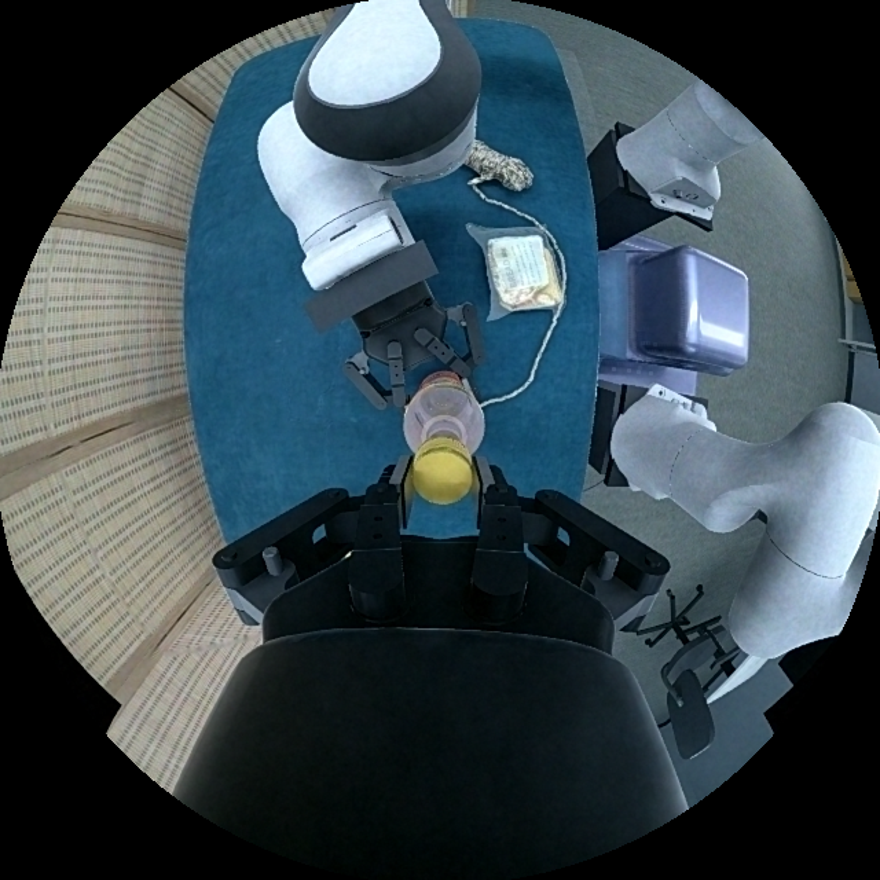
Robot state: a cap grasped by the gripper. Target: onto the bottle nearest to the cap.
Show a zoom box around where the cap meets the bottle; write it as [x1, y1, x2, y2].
[370, 390, 510, 530]
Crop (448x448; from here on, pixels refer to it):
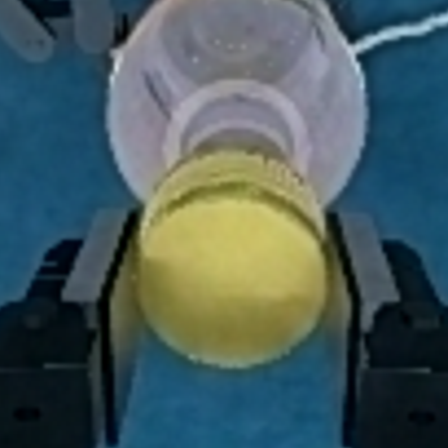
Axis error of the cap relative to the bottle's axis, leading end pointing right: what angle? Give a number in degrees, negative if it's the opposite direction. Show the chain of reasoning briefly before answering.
Leading end at (233, 233)
20 mm back along its center line: (232, 282)
If it were straight, that would be at (231, 282)
The difference has a component of 0.9 px right
At about 6.71 px/mm, that's 0.9 / 6.71 = 0.1 mm
Its tail end leans asin(0.1 / 20) = 0° that way
=> 0
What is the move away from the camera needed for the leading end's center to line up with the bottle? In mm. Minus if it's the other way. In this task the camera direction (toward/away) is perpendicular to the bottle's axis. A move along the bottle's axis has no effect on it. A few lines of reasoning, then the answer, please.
Leading end at (233, 233), bottle at (237, 179)
Gap along the axis ≈ 35.2 mm
Pushed straight on, it lands at (235, 169)
Its miss has a component of 10.7 px towards the camera
Scale that way ≈ 4.74 px/mm
Offset = 10.7 / 4.74 = 2.3 mm
=> 2.3
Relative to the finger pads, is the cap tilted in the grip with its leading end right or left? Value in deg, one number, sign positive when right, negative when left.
0
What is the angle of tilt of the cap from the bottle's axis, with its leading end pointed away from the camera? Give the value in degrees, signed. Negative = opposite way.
0
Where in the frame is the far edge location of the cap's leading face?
(230, 315)
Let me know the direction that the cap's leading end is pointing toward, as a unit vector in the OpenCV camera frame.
[0.01, -0.30, 0.95]
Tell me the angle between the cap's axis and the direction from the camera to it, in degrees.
21
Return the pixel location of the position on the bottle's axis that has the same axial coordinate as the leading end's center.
(235, 245)
